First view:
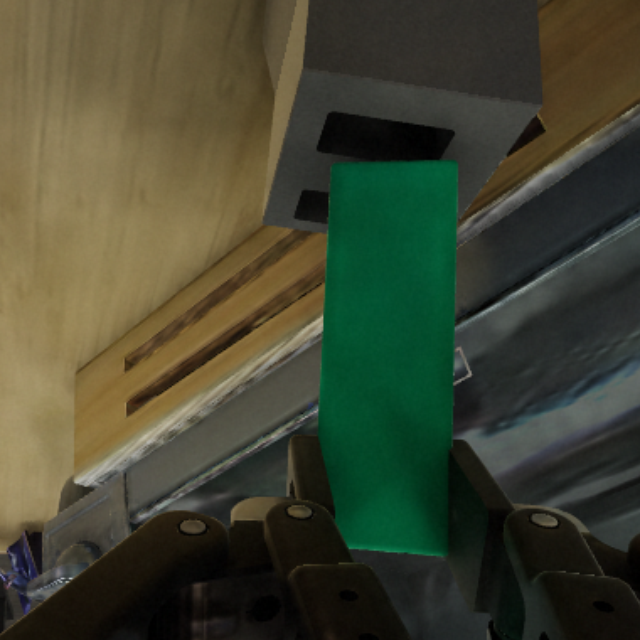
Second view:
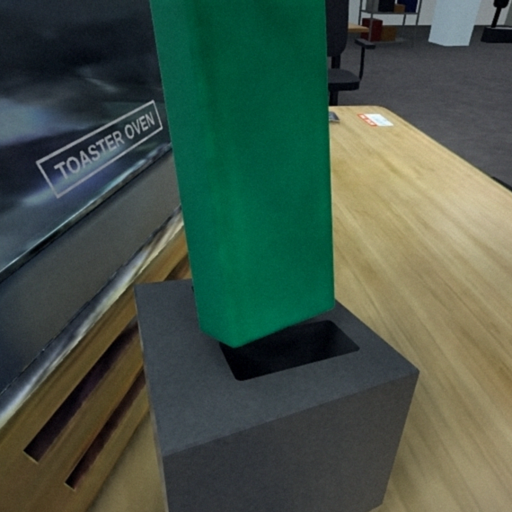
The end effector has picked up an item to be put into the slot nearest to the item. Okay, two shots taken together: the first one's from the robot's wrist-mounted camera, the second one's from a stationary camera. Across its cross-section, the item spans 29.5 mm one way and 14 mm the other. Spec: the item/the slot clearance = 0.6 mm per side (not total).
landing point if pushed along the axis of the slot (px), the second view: (271, 340)
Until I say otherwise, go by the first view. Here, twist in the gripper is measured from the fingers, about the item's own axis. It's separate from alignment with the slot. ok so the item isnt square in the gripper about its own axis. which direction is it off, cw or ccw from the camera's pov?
ccw
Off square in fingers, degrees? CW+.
-11°
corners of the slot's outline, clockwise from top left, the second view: (217, 341), (330, 319), (362, 349), (236, 382)
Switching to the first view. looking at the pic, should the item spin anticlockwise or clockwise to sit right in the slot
clockwise
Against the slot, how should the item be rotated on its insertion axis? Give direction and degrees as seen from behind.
Clockwise 16°
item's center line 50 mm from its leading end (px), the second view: (251, 76)
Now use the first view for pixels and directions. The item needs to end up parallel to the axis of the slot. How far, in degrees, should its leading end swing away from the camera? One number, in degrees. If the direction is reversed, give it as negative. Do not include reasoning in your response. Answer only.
+12
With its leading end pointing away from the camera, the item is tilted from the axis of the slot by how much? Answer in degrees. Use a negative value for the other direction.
-12
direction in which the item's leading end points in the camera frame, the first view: [0.07, -0.98, 0.16]
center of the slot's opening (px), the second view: (291, 345)
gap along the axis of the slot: 5.7 mm
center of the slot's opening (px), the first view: (383, 141)
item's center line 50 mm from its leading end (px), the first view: (385, 372)
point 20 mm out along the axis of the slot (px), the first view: (380, 211)
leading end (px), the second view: (272, 320)
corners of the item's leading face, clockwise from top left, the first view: (330, 160), (458, 157), (453, 182), (333, 184)
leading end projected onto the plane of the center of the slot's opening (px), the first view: (393, 152)
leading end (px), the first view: (393, 171)
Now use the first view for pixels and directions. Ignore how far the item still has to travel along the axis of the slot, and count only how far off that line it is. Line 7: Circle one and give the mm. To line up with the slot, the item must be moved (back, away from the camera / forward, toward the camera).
Forward, toward the camera, 4.4 mm
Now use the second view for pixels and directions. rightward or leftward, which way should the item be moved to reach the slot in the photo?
rightward
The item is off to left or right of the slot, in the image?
Left
